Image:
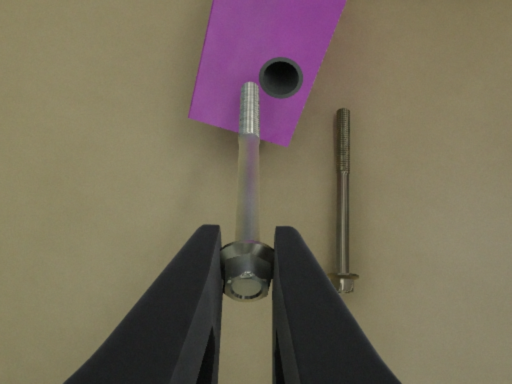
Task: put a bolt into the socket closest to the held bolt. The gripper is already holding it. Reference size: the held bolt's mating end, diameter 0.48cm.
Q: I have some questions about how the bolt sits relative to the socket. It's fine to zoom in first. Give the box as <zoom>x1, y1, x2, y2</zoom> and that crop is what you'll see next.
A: <zoom>180, 20, 330, 170</zoom>
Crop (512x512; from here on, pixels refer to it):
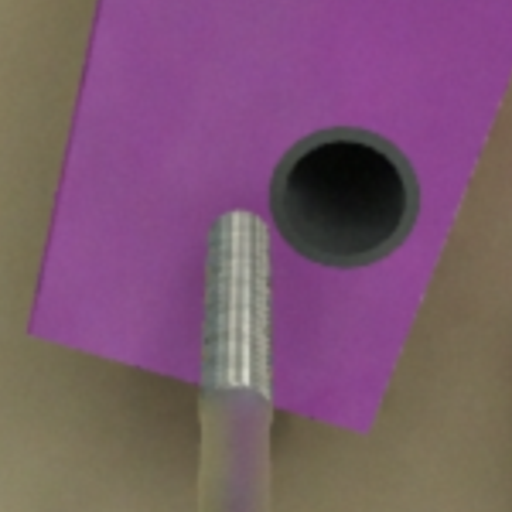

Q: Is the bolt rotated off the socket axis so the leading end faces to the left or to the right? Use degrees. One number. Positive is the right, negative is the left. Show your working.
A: Leading end at (239, 235)
30 mm back along its center line: (235, 468)
If it were straight, that would be at (188, 459)
The difference has a component of 47.7 px to the right
At about 16.45 px/mm, that's 47.7 / 16.45 = 2.9 mm
Its rear end leans asin(2.9 / 30) = 6° that way, so its leading end points to the left
Answer: -6

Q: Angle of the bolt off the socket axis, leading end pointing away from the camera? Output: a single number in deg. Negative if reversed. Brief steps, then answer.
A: Leading end at (239, 235)
30 mm back along its center line: (235, 468)
If it were straight, that would be at (188, 459)
The difference has a component of 1.5 px further from the camera
At about 13.44 px/mm, that's 1.5 / 13.44 = 0.1 mm
Its rear end leans asin(0.1 / 30) = 0° that way
Answer: 0

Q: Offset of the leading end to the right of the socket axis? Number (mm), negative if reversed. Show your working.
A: Leading end at (239, 235), socket at (344, 199)
Gap along the axis ≈ 2.7 mm
Pushed straight in, it lands at (242, 219)
Its miss has a component of 96.5 px to the left
Scale that way ≈ 13.05 px/mm
Offset = 96.5 / 13.05 = 7.4 mm
Answer: -7.4

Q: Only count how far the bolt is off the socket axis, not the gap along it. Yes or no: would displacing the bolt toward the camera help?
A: Yes

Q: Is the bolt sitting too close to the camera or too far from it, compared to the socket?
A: Too far

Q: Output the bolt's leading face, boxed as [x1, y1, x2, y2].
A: [207, 206, 270, 263]

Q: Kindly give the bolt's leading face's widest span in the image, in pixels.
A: 63 px

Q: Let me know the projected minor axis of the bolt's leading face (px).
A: 57 px

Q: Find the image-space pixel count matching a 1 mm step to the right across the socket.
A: 13.1

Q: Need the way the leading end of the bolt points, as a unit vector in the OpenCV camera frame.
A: [0.00, -0.65, 0.76]
